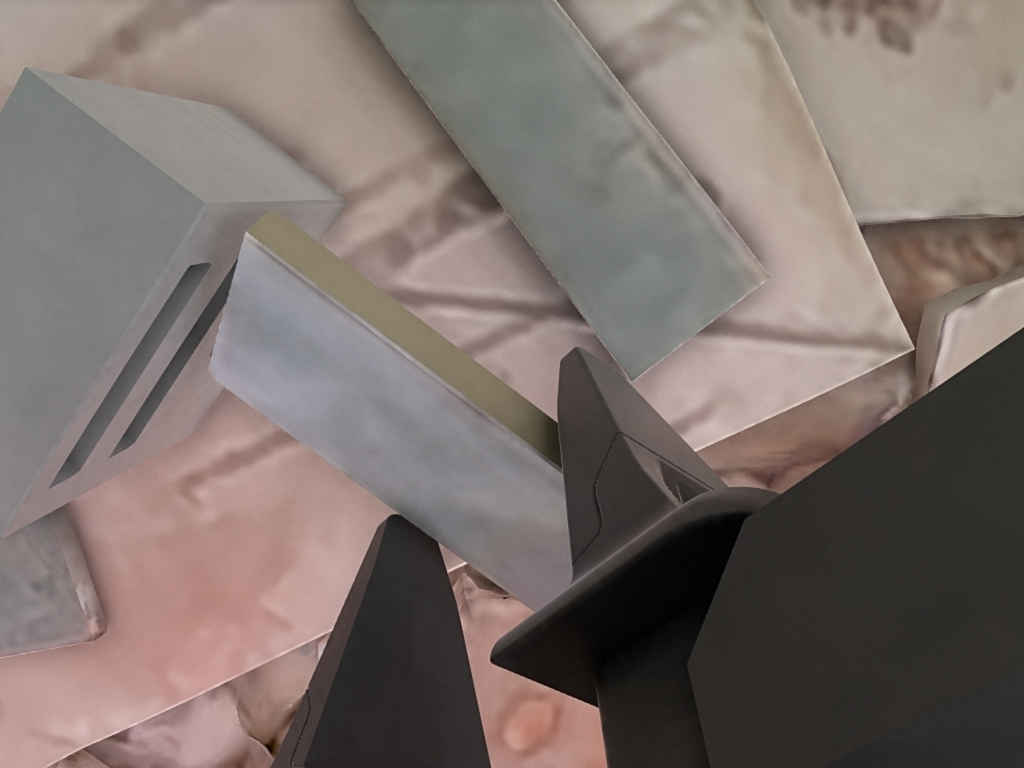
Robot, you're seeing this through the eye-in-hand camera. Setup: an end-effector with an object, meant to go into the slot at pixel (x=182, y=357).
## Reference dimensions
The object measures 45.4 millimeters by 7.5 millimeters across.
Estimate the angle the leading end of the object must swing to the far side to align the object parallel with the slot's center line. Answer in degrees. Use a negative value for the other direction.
1
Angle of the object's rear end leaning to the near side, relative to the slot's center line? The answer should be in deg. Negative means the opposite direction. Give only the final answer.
-1
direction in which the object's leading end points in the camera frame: [-0.80, -0.59, -0.04]
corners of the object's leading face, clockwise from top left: (239, 229), (269, 202), (230, 349), (205, 374)
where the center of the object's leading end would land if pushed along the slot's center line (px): (211, 280)
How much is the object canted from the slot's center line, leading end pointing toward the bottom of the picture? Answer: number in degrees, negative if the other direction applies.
1
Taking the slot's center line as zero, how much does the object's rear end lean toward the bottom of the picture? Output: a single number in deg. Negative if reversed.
-1
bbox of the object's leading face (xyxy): [205, 202, 269, 374]
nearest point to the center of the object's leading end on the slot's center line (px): (202, 372)
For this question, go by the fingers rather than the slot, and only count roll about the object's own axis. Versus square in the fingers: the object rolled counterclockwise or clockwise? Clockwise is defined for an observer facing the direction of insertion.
counterclockwise
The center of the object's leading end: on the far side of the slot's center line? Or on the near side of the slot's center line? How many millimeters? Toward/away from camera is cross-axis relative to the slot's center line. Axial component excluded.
near side, 16 mm
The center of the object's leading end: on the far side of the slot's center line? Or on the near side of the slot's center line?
near side
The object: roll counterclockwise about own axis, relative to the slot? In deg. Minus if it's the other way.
39
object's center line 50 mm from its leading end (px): (472, 472)
